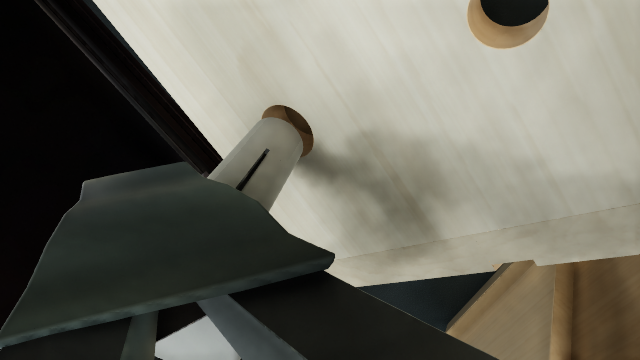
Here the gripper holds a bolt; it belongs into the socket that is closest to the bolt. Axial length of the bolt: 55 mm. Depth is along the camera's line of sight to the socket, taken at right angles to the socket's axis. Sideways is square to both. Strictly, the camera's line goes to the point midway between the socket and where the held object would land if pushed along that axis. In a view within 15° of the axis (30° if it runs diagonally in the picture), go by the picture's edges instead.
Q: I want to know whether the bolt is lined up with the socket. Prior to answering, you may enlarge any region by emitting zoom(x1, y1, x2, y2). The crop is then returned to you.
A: zoom(210, 70, 350, 210)
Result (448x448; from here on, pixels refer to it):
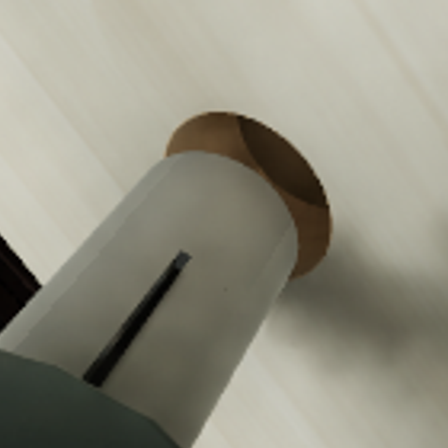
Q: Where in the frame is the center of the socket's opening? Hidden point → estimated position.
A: (245, 199)
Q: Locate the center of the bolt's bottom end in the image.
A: (218, 225)
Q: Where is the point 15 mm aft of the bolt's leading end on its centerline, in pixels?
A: (139, 334)
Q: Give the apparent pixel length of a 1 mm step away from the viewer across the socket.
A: 8.4
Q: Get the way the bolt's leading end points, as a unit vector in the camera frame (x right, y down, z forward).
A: [0.32, -0.61, 0.72]
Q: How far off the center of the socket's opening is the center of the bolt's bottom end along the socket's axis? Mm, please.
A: 2 mm
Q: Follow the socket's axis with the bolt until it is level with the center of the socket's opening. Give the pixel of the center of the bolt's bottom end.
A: (232, 210)
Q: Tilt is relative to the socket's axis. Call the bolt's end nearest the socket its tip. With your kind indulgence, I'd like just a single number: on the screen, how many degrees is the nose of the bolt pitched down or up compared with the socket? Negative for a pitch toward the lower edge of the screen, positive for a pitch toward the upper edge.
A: +6°
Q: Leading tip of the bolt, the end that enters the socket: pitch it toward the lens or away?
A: Toward the lens
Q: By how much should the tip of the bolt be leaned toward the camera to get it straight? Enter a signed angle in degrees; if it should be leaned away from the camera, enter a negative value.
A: 6°
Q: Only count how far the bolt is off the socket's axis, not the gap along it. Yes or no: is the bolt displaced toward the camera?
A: No
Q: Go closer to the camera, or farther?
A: Closer.
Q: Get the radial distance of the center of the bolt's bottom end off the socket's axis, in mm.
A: 2 mm
